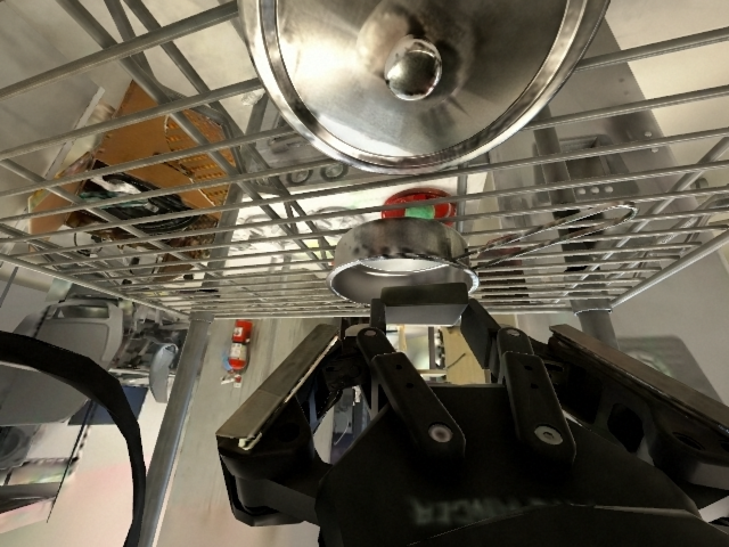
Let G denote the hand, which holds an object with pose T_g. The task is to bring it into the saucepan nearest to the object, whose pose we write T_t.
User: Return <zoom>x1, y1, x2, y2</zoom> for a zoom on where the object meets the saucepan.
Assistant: <zoom>300, 110, 660, 470</zoom>
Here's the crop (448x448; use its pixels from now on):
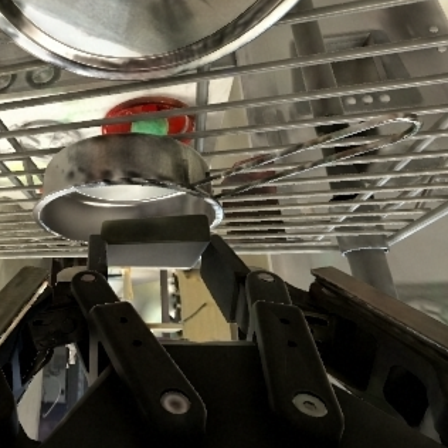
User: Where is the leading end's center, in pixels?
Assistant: [152, 229]
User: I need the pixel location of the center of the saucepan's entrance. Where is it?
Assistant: [125, 222]
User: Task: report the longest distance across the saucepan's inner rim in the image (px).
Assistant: 173
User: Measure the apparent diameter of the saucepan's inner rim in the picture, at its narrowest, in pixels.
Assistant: 60
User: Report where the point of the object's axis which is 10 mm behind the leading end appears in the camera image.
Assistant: [154, 248]
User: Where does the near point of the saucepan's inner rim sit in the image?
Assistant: [120, 185]
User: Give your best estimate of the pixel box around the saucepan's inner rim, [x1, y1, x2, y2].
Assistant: [40, 185, 213, 246]
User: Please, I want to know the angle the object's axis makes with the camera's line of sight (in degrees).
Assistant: 65.6
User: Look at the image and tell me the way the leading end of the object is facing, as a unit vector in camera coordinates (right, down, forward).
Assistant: [0.01, -0.87, 0.48]
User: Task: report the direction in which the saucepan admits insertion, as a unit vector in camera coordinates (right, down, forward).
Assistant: [0.05, -0.92, 0.39]
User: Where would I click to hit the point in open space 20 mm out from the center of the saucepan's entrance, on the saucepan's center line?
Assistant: [125, 259]
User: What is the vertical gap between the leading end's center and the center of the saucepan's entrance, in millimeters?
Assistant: 7.9
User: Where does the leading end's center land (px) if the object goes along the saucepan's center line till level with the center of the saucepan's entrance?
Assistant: [152, 214]
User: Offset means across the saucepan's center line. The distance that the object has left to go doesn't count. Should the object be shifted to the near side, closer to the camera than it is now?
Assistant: No
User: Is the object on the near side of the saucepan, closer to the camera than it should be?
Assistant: Yes
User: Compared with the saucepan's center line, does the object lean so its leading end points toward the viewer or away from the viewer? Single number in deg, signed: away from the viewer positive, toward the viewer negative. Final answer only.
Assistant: 5.7
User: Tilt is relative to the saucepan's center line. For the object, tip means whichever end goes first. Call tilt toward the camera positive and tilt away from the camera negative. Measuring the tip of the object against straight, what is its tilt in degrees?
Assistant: -5.7°
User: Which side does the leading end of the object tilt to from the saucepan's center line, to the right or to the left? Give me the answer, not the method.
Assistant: Left
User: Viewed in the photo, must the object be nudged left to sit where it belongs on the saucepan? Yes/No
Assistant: Yes
